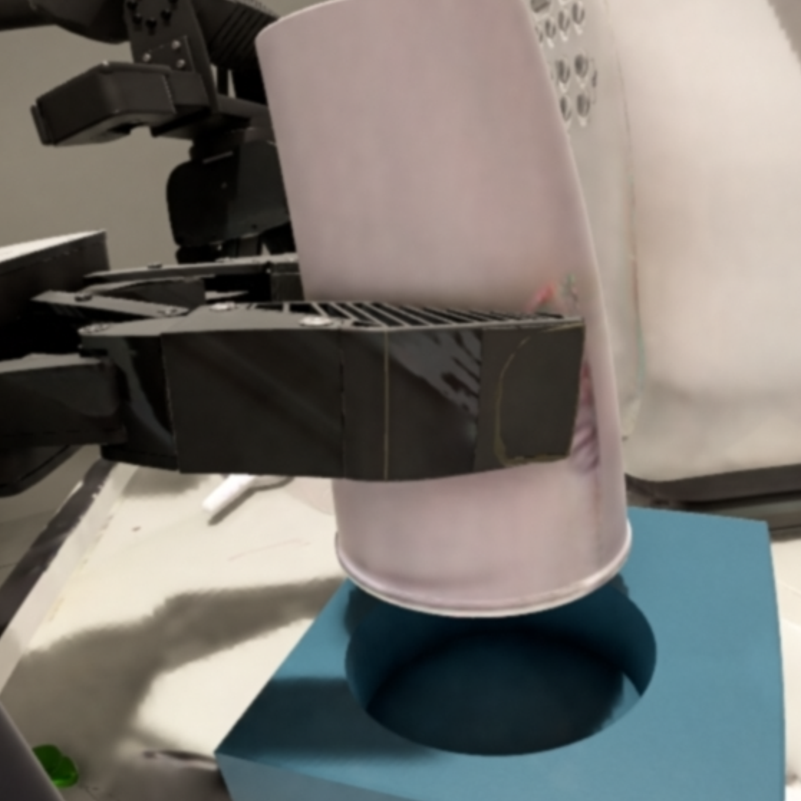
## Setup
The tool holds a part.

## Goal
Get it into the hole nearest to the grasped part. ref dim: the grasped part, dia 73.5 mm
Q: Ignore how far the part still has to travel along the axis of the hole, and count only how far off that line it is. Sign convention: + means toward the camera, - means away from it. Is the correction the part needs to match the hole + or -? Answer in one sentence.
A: The correction is +.
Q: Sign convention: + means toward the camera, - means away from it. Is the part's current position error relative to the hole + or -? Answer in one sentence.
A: The error is -.
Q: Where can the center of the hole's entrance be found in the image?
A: (500, 642)
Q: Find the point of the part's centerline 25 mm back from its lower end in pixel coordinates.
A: (474, 439)
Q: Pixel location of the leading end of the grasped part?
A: (483, 534)
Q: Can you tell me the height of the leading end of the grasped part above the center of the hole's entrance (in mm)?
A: 19
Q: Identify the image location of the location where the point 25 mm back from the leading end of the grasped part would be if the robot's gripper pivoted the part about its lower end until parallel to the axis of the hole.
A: (471, 439)
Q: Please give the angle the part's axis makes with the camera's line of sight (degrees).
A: 62
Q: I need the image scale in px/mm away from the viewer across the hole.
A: 2.5
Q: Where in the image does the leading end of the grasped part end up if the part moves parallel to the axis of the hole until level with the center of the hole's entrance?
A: (489, 596)
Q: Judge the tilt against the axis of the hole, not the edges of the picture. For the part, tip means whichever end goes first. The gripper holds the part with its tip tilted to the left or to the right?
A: The tip is tilted to the left.
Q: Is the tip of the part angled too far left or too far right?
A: Too far left
